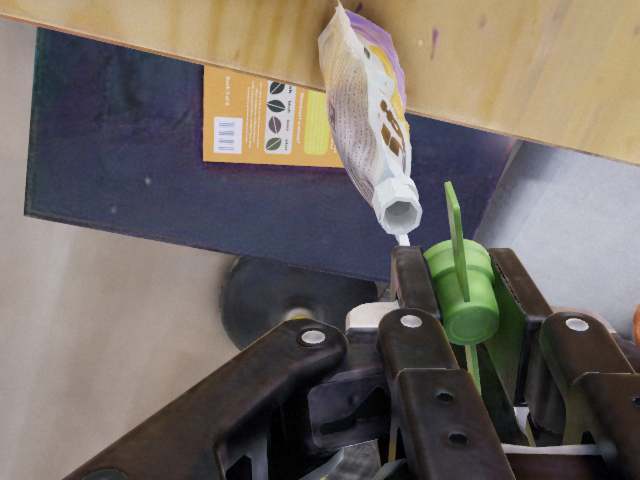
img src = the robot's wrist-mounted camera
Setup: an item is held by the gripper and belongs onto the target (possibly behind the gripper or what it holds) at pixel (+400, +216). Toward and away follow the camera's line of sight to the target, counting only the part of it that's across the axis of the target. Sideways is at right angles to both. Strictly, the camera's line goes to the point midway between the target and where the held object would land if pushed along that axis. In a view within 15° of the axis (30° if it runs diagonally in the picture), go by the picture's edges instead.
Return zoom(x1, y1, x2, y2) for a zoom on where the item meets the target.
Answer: zoom(300, 130, 540, 370)
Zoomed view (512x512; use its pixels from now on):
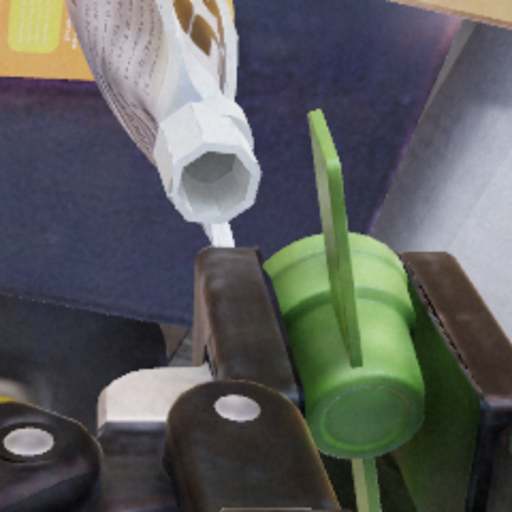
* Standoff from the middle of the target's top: 28.1 mm
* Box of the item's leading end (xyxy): [245, 229, 404, 349]
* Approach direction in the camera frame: [-0.08, -0.50, 0.86]
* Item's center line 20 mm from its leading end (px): [367, 420]

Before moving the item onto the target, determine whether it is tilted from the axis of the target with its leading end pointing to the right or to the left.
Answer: Right

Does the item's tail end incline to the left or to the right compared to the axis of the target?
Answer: Left
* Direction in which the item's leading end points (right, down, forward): [-0.07, -0.63, 0.77]
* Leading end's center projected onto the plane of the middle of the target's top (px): [272, 177]

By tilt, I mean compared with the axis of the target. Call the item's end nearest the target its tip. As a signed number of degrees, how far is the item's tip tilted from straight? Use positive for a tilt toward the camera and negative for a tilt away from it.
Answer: +8°

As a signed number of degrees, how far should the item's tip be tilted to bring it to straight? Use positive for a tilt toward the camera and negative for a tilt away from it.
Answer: -8°
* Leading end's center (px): [325, 291]
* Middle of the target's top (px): [214, 184]
